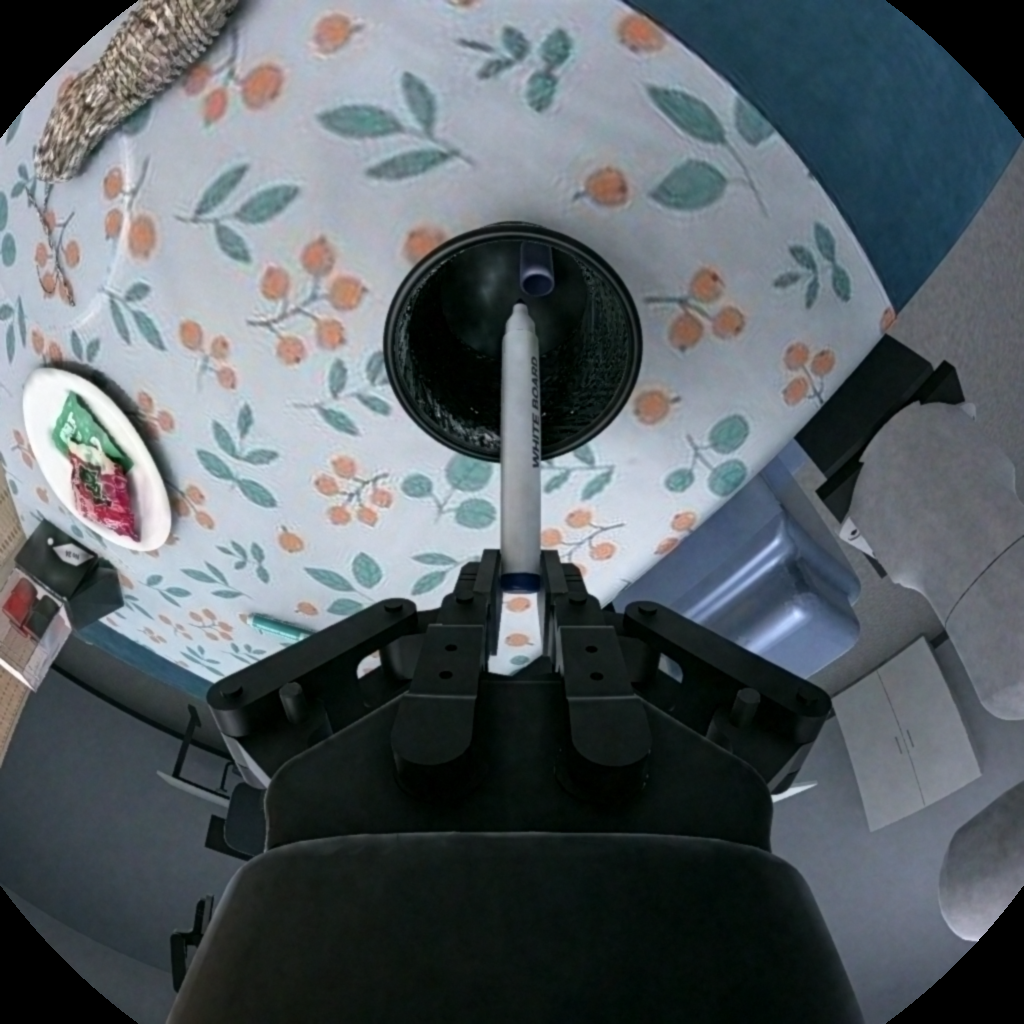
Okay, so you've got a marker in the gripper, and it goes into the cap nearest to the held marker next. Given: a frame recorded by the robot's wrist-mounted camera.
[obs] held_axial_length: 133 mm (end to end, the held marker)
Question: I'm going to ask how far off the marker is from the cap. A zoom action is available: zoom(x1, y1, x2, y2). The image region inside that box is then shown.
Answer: zoom(450, 250, 560, 360)
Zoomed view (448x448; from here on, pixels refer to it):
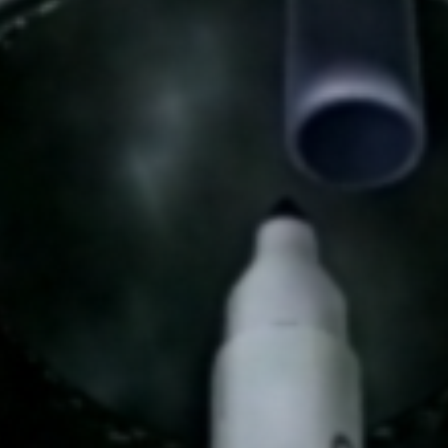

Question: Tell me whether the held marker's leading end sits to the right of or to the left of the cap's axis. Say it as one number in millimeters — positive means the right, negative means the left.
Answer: -8

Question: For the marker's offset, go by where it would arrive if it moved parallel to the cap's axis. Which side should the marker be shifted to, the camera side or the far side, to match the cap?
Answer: The camera side, 4 mm.

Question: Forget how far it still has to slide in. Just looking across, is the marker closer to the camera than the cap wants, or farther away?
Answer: farther away

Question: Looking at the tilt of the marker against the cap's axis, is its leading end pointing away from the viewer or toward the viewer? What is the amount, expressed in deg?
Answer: 1 deg away

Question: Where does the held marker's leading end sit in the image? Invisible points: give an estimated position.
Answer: (285, 201)

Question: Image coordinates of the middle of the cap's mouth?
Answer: (355, 142)

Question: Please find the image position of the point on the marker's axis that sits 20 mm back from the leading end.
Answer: (286, 327)

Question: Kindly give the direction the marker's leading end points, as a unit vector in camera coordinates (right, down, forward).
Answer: [0.01, -0.95, 0.31]

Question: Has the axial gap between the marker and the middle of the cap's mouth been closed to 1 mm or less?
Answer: no

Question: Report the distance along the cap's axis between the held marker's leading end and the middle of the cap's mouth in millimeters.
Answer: 6 mm

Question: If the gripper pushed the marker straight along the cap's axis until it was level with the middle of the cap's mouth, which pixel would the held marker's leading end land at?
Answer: (285, 166)
